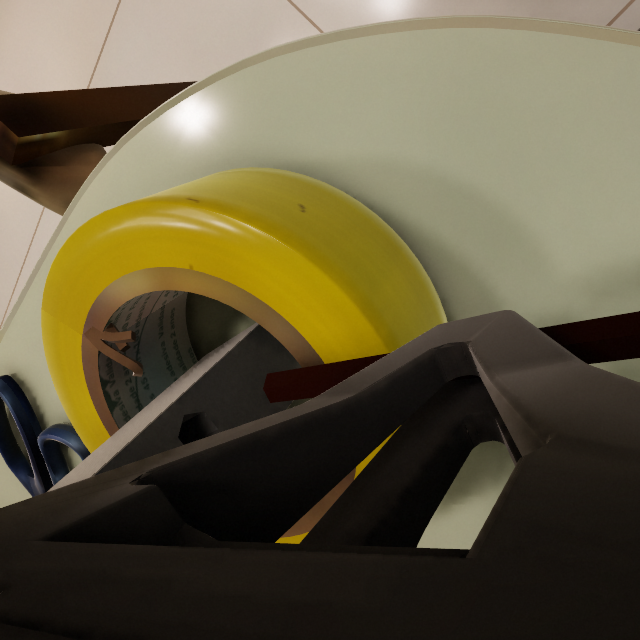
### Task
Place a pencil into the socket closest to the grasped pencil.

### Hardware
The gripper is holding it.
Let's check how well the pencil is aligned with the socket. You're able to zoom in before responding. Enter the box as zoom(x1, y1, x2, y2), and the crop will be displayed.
zoom(100, 260, 340, 500)
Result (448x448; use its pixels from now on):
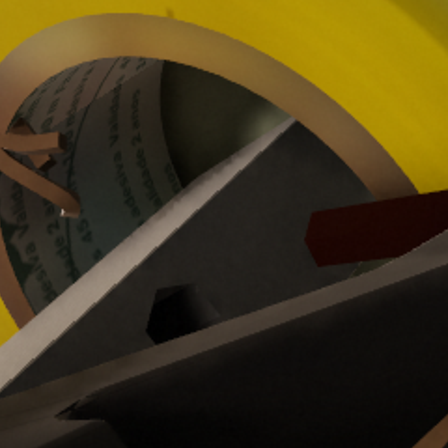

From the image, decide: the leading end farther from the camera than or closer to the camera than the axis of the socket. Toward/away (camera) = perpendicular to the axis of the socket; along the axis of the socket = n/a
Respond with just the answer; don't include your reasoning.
farther

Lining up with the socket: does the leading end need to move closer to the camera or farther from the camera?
closer

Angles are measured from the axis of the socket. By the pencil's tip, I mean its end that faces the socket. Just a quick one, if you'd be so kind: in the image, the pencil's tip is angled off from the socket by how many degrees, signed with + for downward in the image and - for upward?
-14°
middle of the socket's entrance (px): [184, 323]
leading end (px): [324, 238]
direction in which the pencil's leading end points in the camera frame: [-0.80, 0.18, 0.57]
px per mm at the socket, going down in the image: 7.5
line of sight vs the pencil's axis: 49 deg
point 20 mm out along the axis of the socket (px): [279, 276]
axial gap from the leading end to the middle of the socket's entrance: 26.5 mm
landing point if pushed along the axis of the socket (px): [196, 304]
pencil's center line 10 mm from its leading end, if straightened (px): [382, 208]
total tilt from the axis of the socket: 14 deg
